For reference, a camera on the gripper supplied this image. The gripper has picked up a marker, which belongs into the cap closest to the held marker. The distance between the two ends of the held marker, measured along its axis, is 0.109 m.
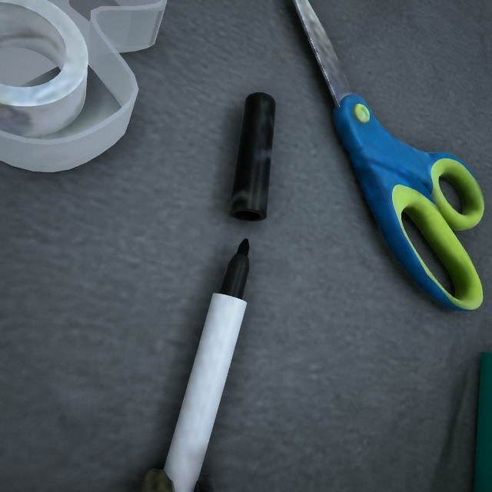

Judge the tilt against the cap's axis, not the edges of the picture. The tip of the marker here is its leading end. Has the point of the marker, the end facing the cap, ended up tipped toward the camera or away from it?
Away from it
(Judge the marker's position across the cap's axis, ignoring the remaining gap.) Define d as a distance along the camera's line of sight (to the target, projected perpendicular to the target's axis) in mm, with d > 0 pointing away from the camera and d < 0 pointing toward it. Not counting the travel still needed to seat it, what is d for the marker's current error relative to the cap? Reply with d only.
-2
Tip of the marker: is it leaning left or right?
Right.
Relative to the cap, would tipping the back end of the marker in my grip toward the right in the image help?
Yes
